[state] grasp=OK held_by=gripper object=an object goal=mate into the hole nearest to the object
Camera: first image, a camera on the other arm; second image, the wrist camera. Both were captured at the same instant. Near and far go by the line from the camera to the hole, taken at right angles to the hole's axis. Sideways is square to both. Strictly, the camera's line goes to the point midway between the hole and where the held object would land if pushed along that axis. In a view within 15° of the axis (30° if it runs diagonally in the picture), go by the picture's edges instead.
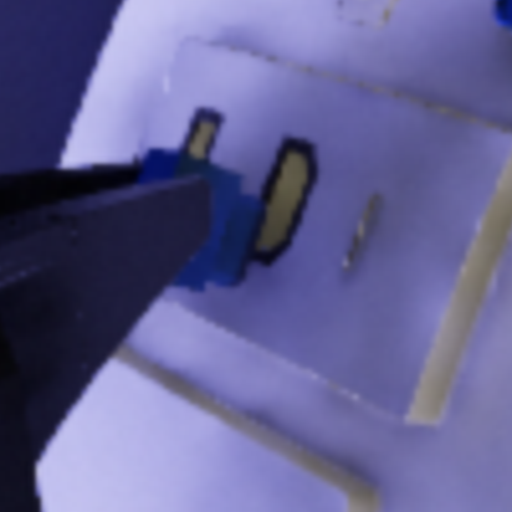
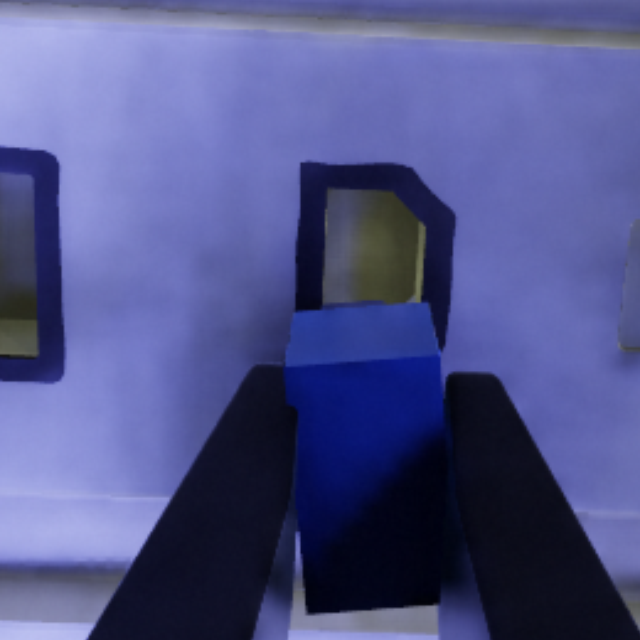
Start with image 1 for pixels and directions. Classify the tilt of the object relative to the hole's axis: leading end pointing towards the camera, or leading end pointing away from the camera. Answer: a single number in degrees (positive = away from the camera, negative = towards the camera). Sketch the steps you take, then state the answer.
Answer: Leading end at (244, 244)
10 mm back along its center line: (207, 231)
If it were straight, that would be at (205, 236)
The difference has a component of 0.1 px towards the camera
At about 2.89 px/mm, that's 0.1 / 2.89 = 0.0 mm
Its tail end leans asin(0.0 / 10) = 0° that way
So: 0

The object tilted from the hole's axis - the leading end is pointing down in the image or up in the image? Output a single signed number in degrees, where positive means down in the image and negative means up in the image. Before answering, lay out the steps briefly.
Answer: Leading end at (244, 244)
10 mm back along its center line: (207, 231)
If it were straight, that would be at (205, 236)
The difference has a component of 5.6 px up in the image
At about 5.84 px/mm, that's 5.6 / 5.84 = 1.0 mm
Its tail end leans asin(1.0 / 10) = 6° that way, so its leading end points down in the image
So: 6

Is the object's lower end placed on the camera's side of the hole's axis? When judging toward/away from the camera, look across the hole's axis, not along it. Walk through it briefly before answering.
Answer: Image 1: leading end at (244, 244), hole at (281, 202)
Image 2: leading end at (368, 381), hole at (373, 279)
Let g be the gap along the axis, d the offset away from image 1's camera, and s the offset downward in image 1
s ≈ 8.7 mm
In image 1 it looks 4.7 mm out along the axis: 0.78 g + 0.62 d - 0.01 s = 4.7
In image 2 it looks -0.8 mm across the axis (right is positive): -1.0 d + 0.01 s = -0.8
Solving: g = 5.4 mm, d = 0.9 mm
So: no

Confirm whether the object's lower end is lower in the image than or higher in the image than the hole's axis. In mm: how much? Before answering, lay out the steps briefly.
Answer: Leading end at (244, 244), hole at (281, 202)
Gap along the axis ≈ 5.4 mm
Pushed straight in, it lands at (264, 248)
Its miss has a component of 48.3 px down in the image
Scale that way ≈ 5.56 px/mm
Offset = 48.3 / 5.56 = 8.7 mm
So: 8.7 mm lower
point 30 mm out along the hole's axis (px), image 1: (163, 175)
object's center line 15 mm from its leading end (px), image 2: (370, 435)
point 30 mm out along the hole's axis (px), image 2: (377, 405)
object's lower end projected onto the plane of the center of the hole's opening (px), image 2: (368, 360)
